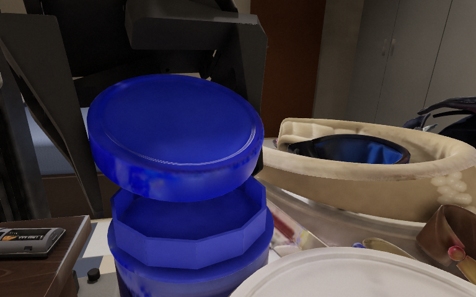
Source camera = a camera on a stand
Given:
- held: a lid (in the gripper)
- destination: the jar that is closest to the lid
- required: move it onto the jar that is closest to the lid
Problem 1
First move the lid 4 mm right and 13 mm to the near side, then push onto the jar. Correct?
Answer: Not yet. Tilt the lid's back end 7 degrees left and 20 degrees to the far side, pivoting on its leading end. Then make that move, and push it straight on.
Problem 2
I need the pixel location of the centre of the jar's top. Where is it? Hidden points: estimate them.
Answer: (192, 192)
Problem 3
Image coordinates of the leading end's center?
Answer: (180, 138)
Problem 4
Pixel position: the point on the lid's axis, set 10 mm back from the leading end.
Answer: (182, 121)
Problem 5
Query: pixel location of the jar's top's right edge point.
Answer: (265, 187)
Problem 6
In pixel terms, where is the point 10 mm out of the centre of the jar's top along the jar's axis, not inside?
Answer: (191, 172)
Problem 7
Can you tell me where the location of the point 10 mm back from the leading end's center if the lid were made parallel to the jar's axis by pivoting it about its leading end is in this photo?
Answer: (179, 118)
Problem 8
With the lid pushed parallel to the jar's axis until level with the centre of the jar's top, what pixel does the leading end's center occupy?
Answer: (182, 179)
